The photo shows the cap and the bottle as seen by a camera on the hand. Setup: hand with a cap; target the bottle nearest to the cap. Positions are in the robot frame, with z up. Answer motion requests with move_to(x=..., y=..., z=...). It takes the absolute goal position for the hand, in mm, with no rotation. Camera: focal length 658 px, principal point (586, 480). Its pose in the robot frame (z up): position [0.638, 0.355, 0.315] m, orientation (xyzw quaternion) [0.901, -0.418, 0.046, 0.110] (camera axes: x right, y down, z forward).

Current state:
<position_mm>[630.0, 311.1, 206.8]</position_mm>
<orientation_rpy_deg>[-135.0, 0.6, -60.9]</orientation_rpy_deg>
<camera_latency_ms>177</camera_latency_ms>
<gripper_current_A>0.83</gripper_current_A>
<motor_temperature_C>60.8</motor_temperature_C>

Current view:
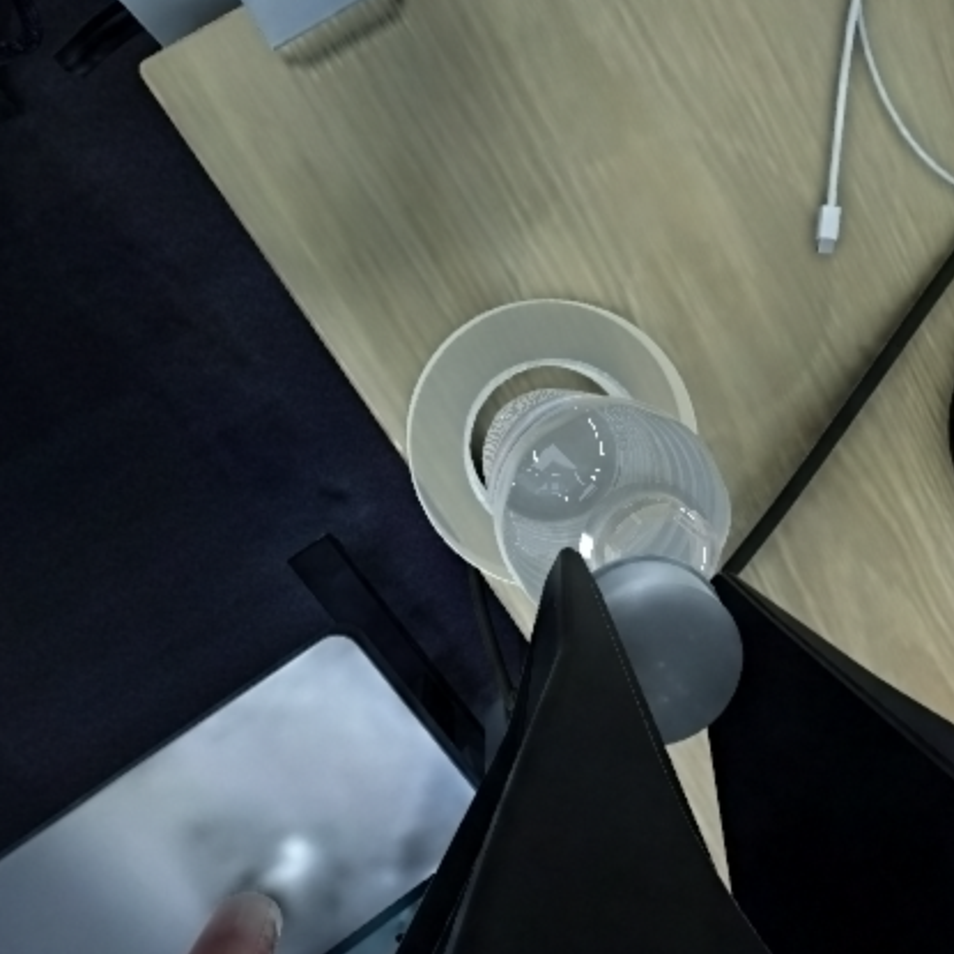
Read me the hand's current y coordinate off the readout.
311.1
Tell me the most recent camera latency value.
177 ms
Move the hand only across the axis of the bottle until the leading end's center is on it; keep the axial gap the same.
move_to(x=640.7, y=306.1, z=206.8)
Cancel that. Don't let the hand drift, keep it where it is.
move_to(x=630.0, y=311.1, z=206.8)
